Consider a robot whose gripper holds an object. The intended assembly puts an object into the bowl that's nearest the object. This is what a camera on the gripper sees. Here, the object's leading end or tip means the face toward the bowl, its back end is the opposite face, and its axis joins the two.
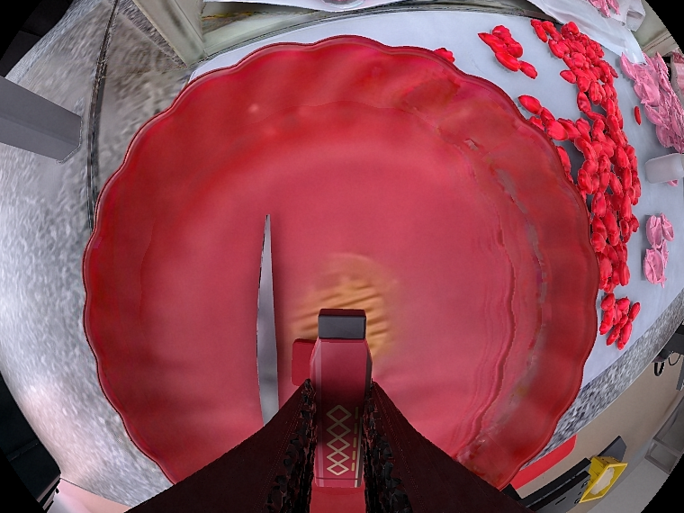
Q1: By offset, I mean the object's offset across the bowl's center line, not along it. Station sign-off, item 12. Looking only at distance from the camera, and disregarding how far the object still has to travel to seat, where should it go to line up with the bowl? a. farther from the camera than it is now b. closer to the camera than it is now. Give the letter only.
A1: b
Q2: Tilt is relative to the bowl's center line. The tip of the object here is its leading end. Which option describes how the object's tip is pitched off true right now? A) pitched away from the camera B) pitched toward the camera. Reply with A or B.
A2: B
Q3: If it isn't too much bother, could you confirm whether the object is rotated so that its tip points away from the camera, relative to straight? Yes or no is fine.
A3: No
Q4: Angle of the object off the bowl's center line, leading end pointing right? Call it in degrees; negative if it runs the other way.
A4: 1.4
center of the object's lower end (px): x=340, y=408
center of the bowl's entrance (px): x=344, y=364
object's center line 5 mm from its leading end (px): x=340, y=417
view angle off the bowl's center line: 24.5°
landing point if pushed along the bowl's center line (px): x=340, y=401
